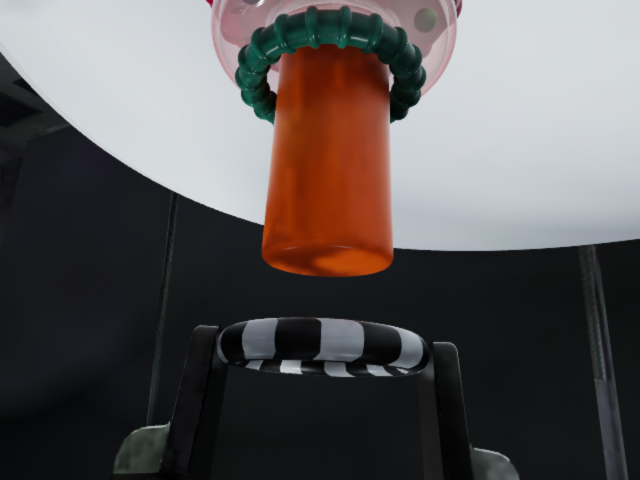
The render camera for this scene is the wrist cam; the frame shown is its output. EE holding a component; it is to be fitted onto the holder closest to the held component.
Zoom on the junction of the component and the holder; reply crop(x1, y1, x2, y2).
crop(80, 150, 390, 460)
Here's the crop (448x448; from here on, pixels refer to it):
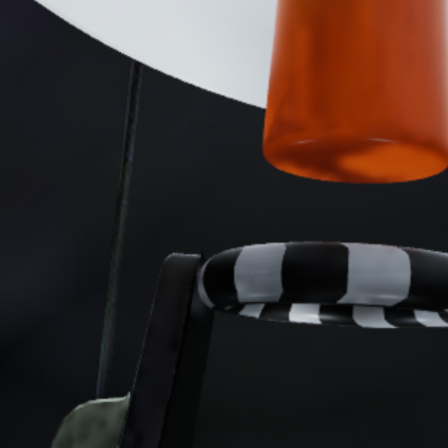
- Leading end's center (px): (353, 265)
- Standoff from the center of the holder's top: 20.4 mm
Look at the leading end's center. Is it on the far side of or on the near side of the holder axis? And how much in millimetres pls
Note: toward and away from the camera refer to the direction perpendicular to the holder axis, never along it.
Near side, 0.2 mm
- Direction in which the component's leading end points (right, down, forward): [0.06, -0.93, 0.35]
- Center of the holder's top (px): (356, 168)
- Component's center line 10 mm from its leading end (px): (350, 316)
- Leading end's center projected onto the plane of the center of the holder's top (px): (356, 168)
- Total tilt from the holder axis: 4.6 deg
